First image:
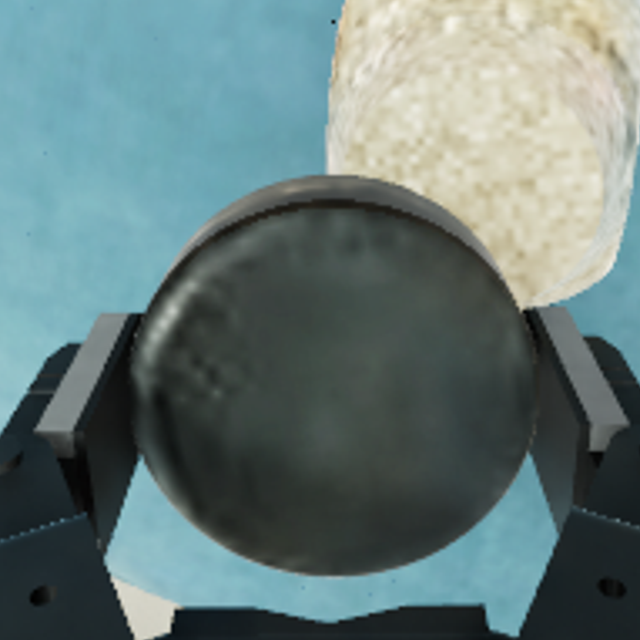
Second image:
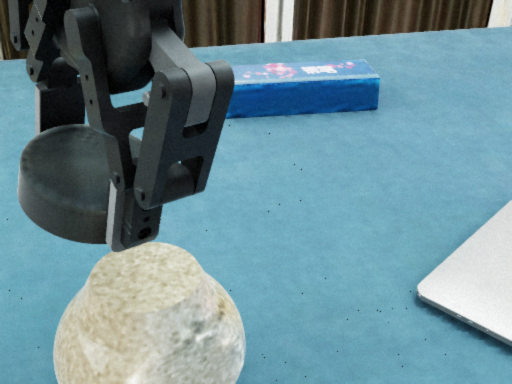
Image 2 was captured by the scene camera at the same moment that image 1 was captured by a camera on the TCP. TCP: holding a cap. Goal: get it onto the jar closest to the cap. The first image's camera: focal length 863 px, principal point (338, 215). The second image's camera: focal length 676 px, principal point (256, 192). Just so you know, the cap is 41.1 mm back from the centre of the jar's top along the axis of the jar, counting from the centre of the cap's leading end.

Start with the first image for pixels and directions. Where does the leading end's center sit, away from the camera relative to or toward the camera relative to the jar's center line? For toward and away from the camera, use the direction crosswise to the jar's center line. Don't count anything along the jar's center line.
Away
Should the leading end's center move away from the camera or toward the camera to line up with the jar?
Toward
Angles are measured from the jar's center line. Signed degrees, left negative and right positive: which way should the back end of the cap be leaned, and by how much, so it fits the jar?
-9.6°
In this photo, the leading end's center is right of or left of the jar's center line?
Left
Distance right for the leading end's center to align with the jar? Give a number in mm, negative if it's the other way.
15.7
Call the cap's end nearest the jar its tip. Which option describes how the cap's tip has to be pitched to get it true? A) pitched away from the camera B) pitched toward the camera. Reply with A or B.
B
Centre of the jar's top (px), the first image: (468, 196)
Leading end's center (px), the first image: (334, 353)
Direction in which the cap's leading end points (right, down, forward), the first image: [0.00, -0.28, 0.96]
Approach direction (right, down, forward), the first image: [0.21, -0.41, 0.89]
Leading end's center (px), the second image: (91, 196)
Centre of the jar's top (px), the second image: (145, 274)
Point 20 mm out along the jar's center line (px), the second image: (142, 242)
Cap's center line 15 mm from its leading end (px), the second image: (95, 170)
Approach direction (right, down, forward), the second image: [-0.02, 0.84, 0.54]
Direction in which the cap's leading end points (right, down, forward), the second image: [-0.26, 0.77, 0.58]
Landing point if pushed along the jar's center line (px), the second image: (100, 264)
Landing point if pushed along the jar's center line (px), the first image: (375, 251)
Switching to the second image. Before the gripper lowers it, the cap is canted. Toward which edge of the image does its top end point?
Right
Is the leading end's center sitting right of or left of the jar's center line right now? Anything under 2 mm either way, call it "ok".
Left
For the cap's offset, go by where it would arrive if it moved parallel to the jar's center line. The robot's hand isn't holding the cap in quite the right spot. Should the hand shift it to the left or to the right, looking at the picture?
It should shift it to the right.
